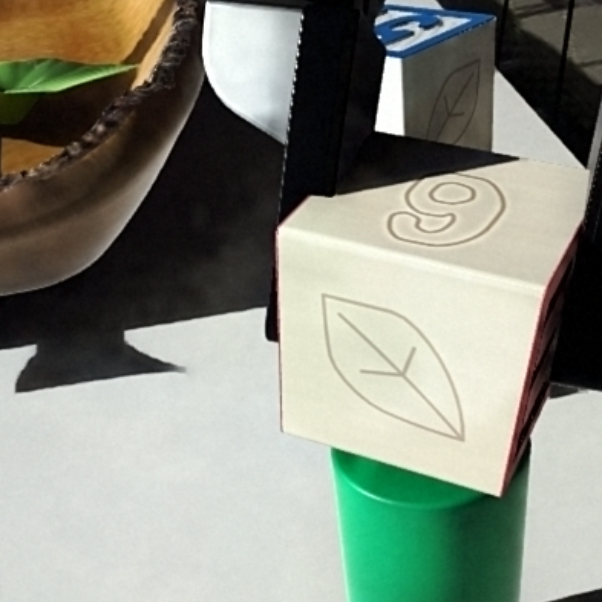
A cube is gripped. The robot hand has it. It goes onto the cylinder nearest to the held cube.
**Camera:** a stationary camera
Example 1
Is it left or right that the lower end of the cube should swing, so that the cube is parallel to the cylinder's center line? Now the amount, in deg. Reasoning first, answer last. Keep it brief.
Lower end at (425, 402)
30 mm back along its center line: (450, 198)
If it were straight, that would be at (421, 191)
The difference has a component of 29.0 px right
At about 8.69 px/mm, that's 29.0 / 8.69 = 3.3 mm
Its top leans asin(3.3 / 30) = 6° that way, so its lower end points left
Answer: Right, 6°
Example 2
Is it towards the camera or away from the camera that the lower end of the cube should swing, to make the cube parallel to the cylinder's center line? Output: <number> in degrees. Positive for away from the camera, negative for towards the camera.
-4
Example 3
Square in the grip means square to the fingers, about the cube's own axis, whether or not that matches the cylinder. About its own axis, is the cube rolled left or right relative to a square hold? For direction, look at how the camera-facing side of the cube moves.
Left
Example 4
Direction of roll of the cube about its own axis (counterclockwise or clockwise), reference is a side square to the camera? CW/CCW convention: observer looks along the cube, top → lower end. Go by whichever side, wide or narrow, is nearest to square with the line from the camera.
Clockwise
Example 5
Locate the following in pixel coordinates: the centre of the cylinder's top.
(429, 438)
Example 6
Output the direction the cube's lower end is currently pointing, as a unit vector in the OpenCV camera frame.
[0.01, 0.70, 0.72]
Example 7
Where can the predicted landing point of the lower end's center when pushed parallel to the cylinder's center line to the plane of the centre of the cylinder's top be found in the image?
(426, 437)
